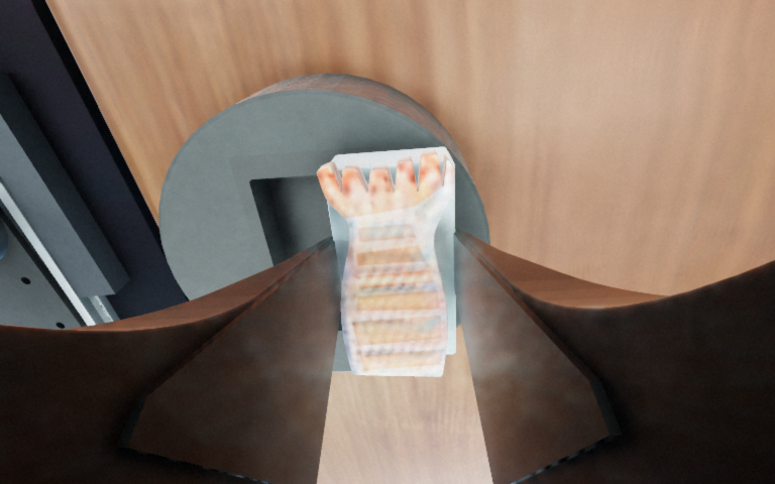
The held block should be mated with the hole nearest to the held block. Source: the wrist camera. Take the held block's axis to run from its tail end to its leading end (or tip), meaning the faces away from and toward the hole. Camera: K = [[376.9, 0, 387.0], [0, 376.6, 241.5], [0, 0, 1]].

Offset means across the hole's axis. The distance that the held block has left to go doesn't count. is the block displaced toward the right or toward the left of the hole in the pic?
toward the right

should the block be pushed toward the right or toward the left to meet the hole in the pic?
toward the left

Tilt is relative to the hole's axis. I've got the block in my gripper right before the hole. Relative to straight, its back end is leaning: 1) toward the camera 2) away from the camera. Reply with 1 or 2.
1

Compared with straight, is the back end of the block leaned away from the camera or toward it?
Toward the camera

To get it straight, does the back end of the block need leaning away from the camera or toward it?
Away from the camera

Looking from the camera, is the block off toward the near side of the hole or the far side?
Near side

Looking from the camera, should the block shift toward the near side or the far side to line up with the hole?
Far side

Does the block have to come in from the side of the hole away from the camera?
No
